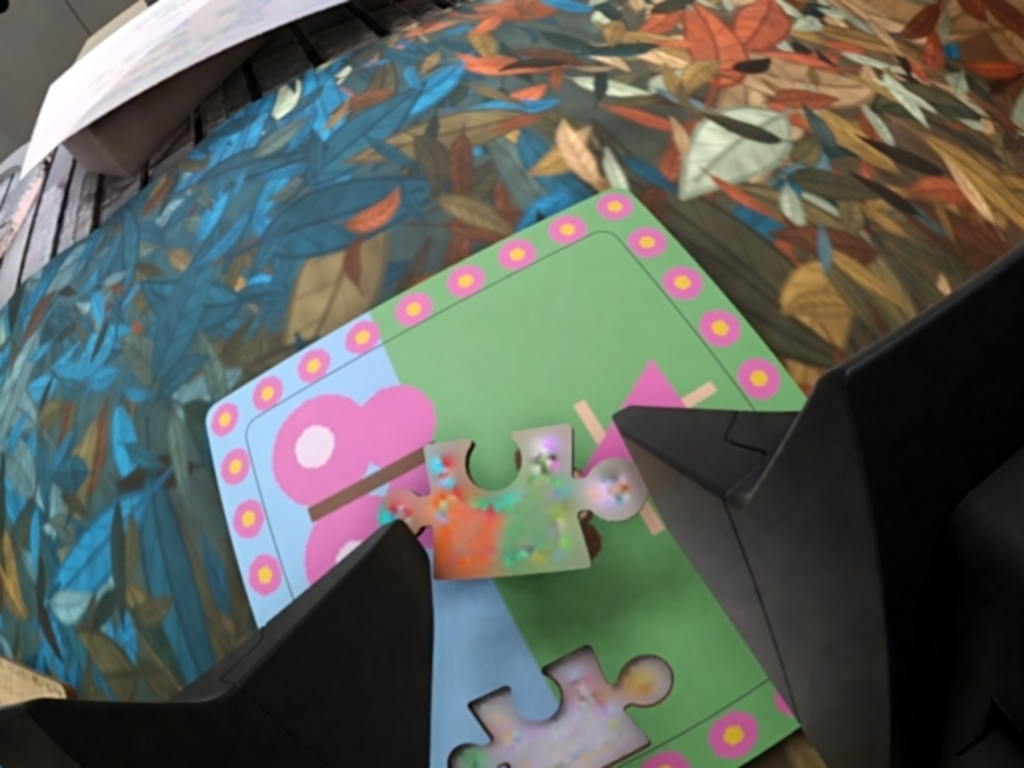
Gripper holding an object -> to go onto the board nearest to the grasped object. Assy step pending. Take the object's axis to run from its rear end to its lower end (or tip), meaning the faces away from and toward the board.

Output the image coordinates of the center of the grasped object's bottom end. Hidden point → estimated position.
(506, 505)

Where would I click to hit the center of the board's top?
(522, 519)

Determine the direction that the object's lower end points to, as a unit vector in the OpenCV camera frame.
[0.28, 0.30, 0.91]

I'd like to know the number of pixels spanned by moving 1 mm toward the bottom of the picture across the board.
4.3

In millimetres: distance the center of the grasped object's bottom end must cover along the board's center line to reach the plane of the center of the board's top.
Hard to tell when looking along the axis: roughly 13 to 26 mm. A side view would help.

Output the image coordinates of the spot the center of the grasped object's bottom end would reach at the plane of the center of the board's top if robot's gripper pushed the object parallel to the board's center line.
(522, 523)

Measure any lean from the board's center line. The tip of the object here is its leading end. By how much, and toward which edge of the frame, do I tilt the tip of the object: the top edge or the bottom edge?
7° toward the bottom edge

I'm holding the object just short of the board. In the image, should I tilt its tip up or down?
Down

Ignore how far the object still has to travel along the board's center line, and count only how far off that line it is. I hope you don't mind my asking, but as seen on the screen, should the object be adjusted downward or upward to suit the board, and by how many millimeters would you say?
Upward, 1.0 mm

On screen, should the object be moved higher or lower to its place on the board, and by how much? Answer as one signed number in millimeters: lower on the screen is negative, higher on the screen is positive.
+1.0 mm

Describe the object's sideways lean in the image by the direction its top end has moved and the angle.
Left, 6°

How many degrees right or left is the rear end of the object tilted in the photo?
6° left.

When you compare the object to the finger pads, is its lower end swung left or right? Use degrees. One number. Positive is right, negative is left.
-1
